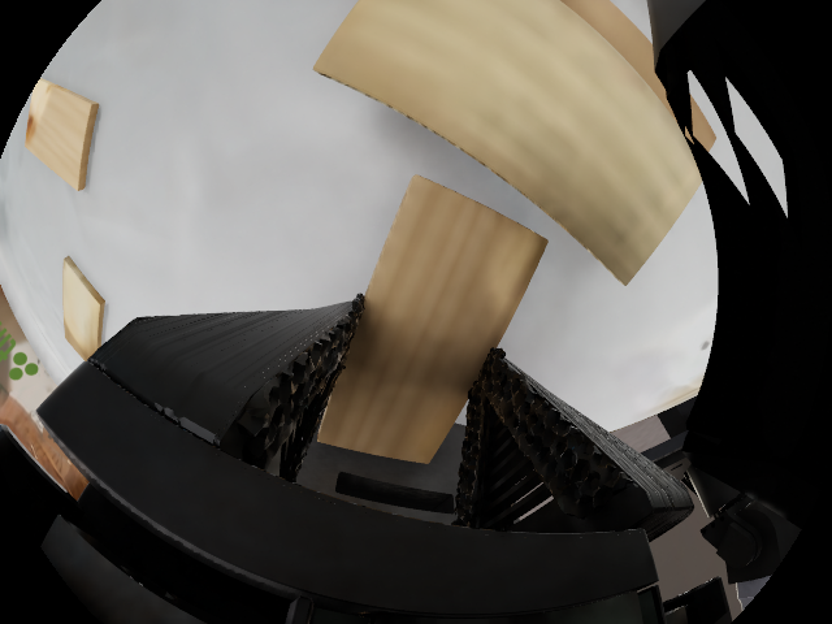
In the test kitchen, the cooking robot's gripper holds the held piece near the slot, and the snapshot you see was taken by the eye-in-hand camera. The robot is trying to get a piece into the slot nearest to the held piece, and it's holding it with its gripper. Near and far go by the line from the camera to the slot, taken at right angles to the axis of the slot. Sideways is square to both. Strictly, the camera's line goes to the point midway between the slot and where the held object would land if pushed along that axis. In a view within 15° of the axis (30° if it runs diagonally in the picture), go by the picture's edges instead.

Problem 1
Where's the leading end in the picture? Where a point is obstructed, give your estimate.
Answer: [374, 450]

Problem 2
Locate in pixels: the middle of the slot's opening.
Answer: [398, 495]

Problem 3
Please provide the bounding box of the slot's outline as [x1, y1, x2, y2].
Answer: [334, 470, 454, 514]

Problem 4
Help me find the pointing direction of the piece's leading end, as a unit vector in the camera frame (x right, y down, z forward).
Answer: [-0.38, 0.88, 0.28]

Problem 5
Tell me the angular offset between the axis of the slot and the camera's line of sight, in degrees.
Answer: 30.0°

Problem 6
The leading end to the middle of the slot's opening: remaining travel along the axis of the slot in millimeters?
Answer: 9.4 mm

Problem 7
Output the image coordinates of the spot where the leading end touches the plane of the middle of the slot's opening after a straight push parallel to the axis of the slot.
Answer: [368, 460]

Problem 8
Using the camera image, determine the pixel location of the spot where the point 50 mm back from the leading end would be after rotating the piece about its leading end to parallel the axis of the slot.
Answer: [424, 368]

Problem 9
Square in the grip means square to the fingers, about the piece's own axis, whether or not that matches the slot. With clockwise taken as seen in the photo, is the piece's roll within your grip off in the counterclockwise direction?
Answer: Yes

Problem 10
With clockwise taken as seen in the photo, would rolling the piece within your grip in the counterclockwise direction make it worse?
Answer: Yes

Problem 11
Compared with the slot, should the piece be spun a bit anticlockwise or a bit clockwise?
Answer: clockwise

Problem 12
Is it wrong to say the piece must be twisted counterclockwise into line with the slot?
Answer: Yes

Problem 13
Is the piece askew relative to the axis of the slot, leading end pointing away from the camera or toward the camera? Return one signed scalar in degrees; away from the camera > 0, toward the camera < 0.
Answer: -12.0

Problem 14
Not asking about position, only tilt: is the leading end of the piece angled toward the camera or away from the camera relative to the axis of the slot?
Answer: toward

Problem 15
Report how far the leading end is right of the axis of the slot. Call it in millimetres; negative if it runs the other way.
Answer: -19.0

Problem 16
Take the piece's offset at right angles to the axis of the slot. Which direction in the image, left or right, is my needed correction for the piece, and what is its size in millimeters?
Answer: Right, 19.0 mm

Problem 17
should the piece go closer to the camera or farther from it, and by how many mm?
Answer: closer to the camera, 5.5 mm

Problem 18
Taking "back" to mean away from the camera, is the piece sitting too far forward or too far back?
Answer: too far back
